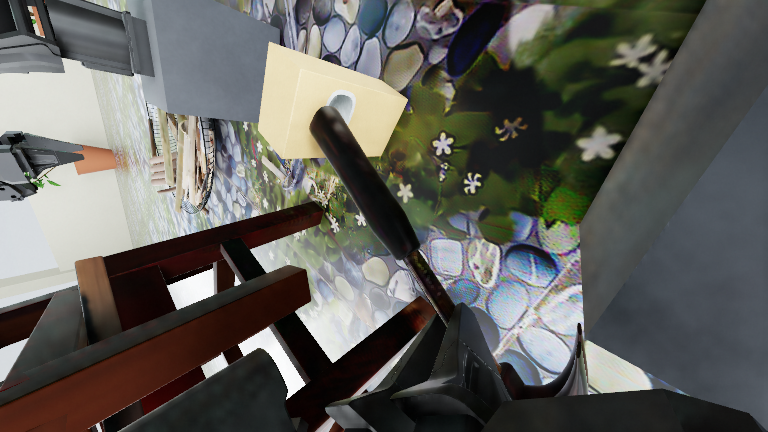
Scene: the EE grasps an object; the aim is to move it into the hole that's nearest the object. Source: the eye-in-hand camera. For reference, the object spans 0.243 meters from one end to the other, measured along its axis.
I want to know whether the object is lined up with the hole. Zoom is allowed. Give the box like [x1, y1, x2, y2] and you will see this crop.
[270, 50, 440, 220]
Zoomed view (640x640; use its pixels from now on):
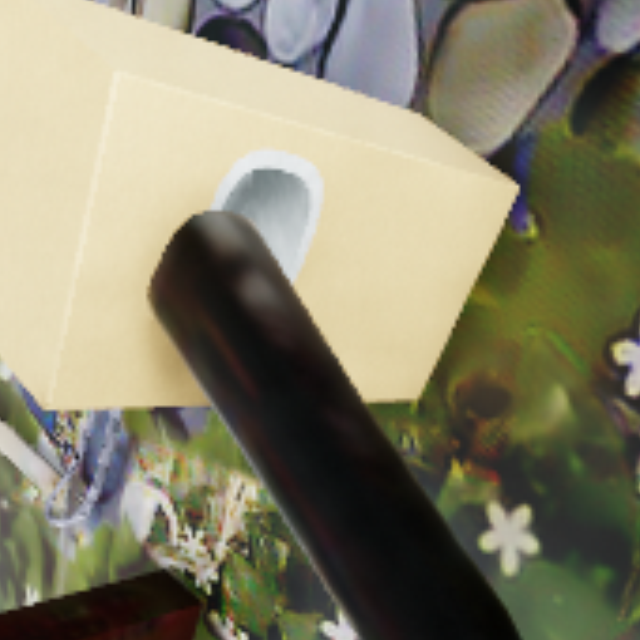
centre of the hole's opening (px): [258, 240]
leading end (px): [198, 263]
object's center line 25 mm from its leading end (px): [252, 347]
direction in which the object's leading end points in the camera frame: [-0.52, -0.81, 0.27]
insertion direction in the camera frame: [-0.64, -0.67, 0.37]
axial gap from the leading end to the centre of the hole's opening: 3.3 mm
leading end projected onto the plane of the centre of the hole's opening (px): [190, 255]
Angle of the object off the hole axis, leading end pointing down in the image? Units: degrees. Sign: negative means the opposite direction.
-12
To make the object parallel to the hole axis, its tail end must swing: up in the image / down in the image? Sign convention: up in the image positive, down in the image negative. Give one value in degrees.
12
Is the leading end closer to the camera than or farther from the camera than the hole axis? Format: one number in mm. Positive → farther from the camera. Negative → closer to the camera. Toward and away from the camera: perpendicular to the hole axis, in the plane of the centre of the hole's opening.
-12.3
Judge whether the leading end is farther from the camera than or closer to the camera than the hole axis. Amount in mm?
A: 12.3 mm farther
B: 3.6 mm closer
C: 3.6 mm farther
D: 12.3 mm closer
D
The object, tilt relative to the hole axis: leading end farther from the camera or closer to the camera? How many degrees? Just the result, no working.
4 degrees closer
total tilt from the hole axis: 12 degrees
